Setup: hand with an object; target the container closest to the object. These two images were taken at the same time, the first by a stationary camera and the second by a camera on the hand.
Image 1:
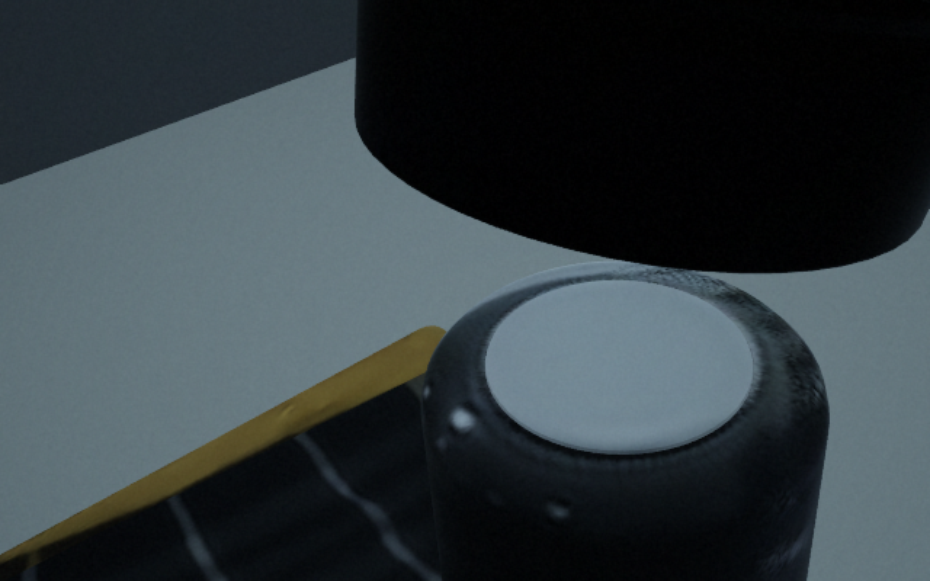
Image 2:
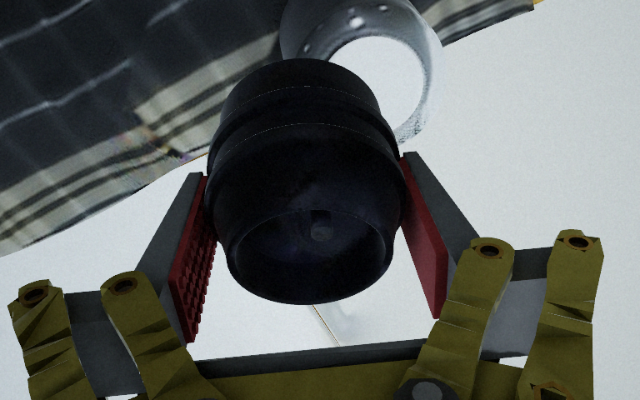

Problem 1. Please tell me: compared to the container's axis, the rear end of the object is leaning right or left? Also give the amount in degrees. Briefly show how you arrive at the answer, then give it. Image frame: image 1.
Leading end at [628, 137]
10 mm back along its center line: [648, 45]
If it were straight, that would be at [627, 47]
The difference has a component of 20.8 px right
At about 10.02 px/mm, that's 20.8 / 10.02 = 2.1 mm
Its rear end leans asin(2.1 / 10) = 12° that way, so its leading end points left
Answer: right, 12 deg
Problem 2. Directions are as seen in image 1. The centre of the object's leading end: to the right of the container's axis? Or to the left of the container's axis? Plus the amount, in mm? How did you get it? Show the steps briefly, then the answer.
Leading end at [628, 137], container at [612, 354]
Gap along the axis ≈ 61.6 mm
Pushed straight on, it lands at [628, 504]
Its miss has a component of 14.2 px right
Scale that way ≈ 5.85 px/mm
Offset = 14.2 / 5.85 = 2.4 mm
Answer: right, 2.4 mm
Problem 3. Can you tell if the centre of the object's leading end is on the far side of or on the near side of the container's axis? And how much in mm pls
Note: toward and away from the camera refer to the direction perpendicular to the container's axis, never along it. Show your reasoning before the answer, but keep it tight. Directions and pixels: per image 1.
Image 1: leading end at [628, 137], container at [612, 354]
Image 2: leading end at [301, 128], container at [371, 88]
Let g be the gap along the axis, d the offset away from image 1's camera, and s the offset to the right in image 1
s ≈ 2.4 mm
In image 1 it looks 23.7 mm out along the axis: 0.76 g + 0.65 d - 0.01 s = 23.7
In image 2 it looks -29.1 mm across the axis (right is positive): 0.77 d - 0.64 s = -29.1
Solving: g = 61.8 mm, d = -35.8 mm
Answer: near side, 35.8 mm
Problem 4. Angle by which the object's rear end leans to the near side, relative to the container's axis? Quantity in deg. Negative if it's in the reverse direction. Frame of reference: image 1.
-5
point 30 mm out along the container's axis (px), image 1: [610, 220]
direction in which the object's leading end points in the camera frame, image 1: [-0.10, 0.85, 0.52]
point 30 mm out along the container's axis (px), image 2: [380, 113]
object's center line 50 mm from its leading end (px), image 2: [308, 232]
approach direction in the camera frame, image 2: [-0.05, -0.55, 0.83]
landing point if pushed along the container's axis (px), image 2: [299, 72]
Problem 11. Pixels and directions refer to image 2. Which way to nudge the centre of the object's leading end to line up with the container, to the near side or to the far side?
far side
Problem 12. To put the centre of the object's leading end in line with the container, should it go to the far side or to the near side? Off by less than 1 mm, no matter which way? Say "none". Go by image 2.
far side
